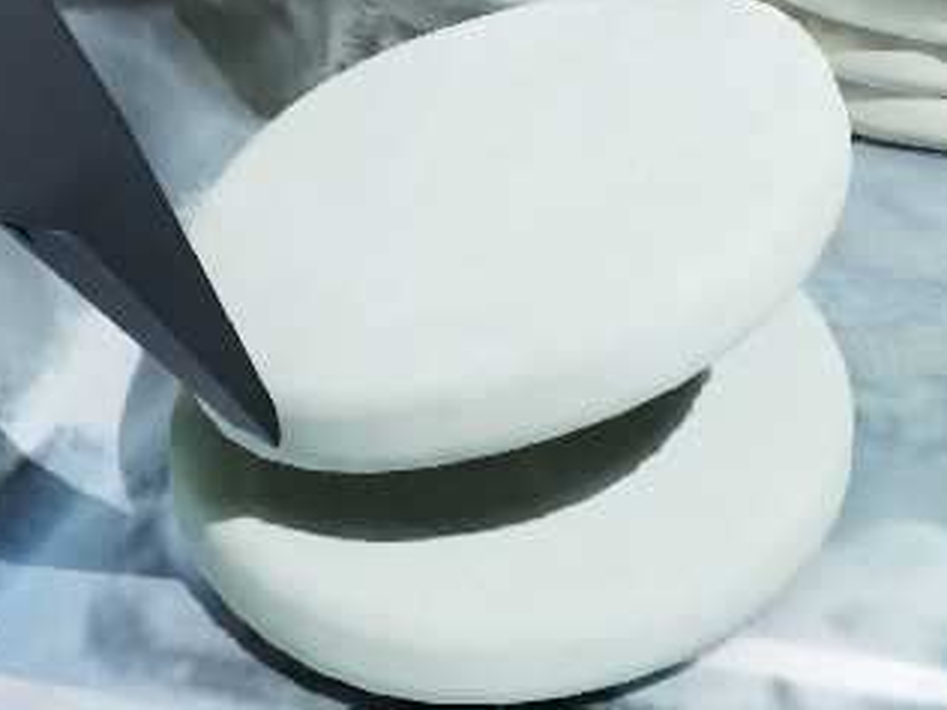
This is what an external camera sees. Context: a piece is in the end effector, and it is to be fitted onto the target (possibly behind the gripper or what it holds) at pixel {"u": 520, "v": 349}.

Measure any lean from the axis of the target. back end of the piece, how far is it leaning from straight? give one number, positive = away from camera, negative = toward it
-2°
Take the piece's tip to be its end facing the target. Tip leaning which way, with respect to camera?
Away from the camera.
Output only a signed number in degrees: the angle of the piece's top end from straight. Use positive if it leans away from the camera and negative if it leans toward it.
-2
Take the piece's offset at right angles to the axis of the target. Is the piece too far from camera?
Yes
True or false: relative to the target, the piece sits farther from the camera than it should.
True
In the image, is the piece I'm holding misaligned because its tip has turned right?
Yes
